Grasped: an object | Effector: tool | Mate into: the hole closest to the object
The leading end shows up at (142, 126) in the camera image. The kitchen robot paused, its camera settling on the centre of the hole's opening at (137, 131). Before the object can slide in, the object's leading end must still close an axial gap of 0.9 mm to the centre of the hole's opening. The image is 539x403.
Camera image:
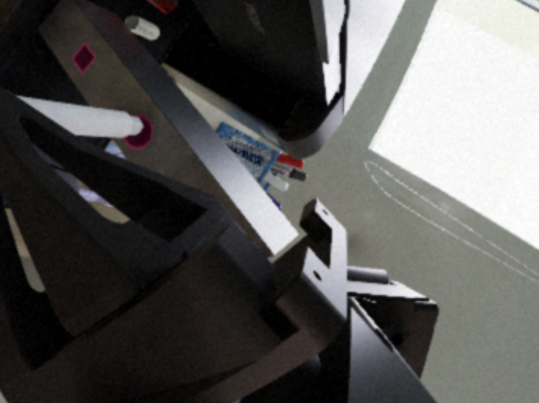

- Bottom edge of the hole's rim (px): (136, 147)
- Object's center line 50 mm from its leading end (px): (76, 120)
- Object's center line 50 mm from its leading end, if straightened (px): (76, 119)
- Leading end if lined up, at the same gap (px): (136, 131)
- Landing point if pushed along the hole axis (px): (142, 126)
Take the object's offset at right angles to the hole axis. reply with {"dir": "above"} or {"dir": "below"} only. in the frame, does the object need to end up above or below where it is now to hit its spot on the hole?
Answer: {"dir": "below"}
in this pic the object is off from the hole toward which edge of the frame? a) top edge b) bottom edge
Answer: a
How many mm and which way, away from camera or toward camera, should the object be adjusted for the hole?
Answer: 2.6 mm away from the camera.
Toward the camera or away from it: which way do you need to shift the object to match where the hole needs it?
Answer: Away
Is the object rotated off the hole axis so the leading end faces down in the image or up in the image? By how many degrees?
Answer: 0°
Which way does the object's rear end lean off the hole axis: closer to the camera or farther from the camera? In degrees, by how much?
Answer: 0°
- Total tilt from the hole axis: 0°
